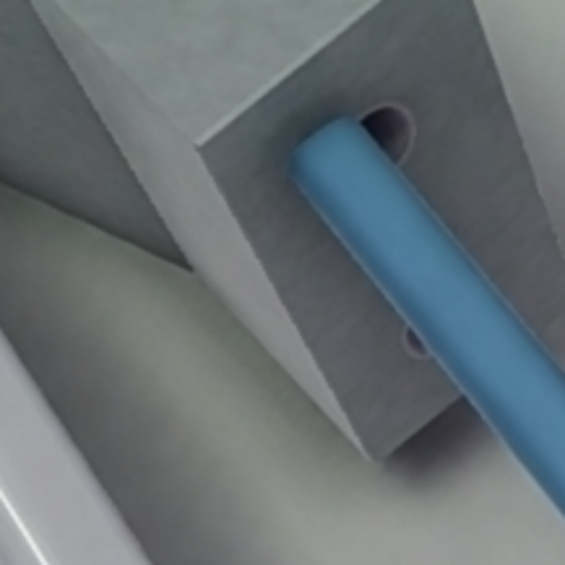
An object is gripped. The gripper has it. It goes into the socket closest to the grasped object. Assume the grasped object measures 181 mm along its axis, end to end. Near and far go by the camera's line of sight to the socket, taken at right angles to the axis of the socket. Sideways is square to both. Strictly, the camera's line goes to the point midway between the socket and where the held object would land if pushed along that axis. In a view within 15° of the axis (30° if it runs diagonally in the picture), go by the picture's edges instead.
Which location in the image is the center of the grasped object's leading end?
(323, 147)
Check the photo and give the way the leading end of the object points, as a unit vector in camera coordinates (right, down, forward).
[-0.47, -0.71, 0.52]
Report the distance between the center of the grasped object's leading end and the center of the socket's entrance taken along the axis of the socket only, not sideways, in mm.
1.9 mm
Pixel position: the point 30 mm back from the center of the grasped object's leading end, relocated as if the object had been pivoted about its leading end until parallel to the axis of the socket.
(542, 361)
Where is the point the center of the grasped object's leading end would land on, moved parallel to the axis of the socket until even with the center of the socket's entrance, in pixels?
(310, 135)
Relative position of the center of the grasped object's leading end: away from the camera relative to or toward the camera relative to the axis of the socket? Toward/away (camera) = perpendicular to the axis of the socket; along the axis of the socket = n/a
Toward
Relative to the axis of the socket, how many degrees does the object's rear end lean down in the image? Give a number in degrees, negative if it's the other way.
6
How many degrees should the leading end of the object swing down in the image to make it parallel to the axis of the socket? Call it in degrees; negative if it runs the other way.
6
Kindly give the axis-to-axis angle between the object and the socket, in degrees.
6 degrees
